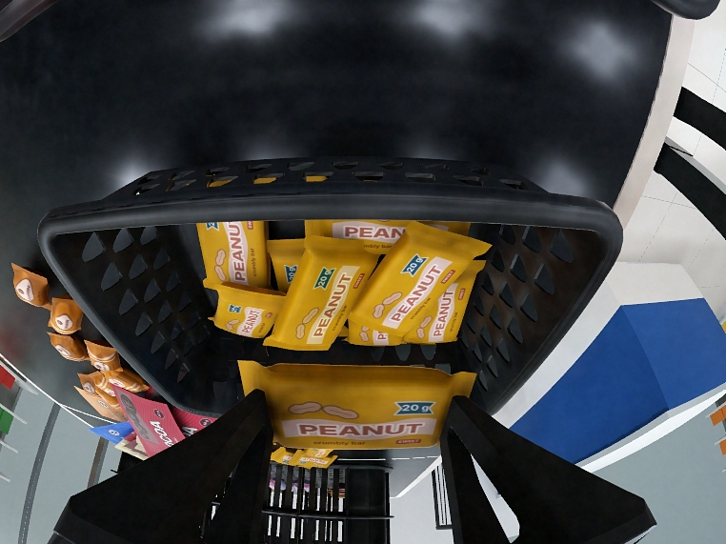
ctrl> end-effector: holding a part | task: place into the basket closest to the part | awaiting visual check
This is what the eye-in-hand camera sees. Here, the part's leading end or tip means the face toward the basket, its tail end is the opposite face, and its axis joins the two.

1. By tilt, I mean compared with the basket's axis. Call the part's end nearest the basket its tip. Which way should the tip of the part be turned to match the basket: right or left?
Left

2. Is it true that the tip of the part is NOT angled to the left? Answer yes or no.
yes

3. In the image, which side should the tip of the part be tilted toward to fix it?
Left

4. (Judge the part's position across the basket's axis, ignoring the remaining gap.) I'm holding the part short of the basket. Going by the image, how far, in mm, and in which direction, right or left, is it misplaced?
17 mm, right

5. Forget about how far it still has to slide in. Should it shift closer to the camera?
No

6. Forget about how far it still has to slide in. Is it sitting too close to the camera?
Yes

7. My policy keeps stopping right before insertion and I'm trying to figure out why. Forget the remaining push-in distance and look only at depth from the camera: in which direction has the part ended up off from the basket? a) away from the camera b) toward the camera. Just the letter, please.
b

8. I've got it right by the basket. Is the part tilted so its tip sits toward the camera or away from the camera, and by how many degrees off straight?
Tip away from the camera, 20°

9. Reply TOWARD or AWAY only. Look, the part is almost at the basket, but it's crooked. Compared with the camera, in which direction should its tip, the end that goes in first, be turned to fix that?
TOWARD
